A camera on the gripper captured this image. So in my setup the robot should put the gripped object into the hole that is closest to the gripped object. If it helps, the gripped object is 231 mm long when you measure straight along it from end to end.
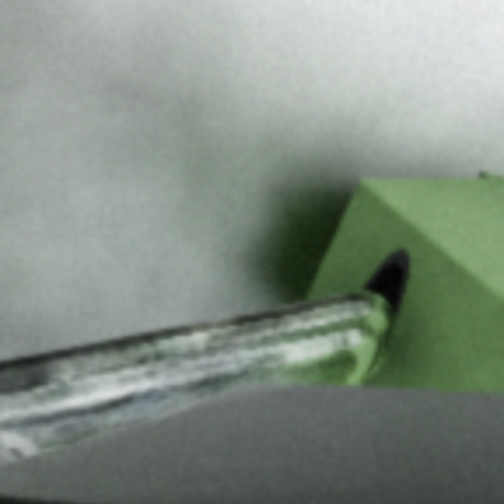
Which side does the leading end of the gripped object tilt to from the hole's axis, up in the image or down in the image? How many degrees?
1.2° down
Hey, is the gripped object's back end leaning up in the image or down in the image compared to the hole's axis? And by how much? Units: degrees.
1.2° up
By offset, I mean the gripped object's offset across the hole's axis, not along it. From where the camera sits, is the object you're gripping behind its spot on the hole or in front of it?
In front
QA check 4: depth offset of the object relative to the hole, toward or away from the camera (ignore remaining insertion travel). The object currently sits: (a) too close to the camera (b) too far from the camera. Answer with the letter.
a
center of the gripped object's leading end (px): [381, 352]
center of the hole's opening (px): [366, 327]
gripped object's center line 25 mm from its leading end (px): [260, 370]
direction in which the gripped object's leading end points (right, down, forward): [0.63, -0.12, 0.77]
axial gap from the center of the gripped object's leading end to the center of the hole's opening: 2.3 mm
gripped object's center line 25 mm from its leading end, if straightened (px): [259, 374]
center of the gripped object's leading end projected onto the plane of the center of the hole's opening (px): [391, 350]
